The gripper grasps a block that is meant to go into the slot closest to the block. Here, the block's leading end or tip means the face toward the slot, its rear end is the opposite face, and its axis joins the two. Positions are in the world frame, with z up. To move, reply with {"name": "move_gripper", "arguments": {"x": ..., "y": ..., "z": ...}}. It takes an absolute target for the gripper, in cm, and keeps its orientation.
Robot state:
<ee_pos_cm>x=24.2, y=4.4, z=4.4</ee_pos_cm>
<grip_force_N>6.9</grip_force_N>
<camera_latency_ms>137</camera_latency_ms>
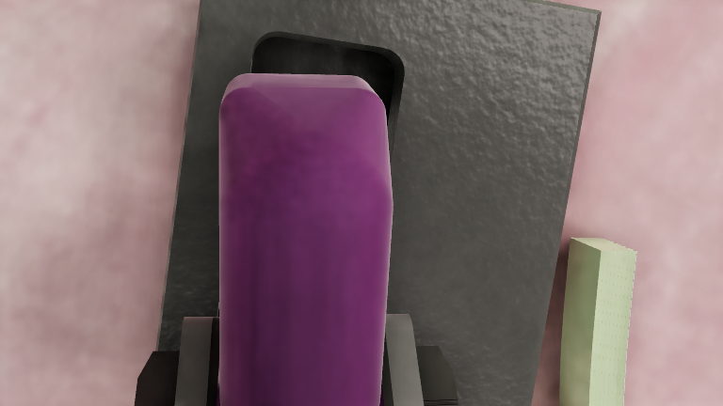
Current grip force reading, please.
6.9 N
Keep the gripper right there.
{"name": "move_gripper", "arguments": {"x": 24.2, "y": 4.4, "z": 4.4}}
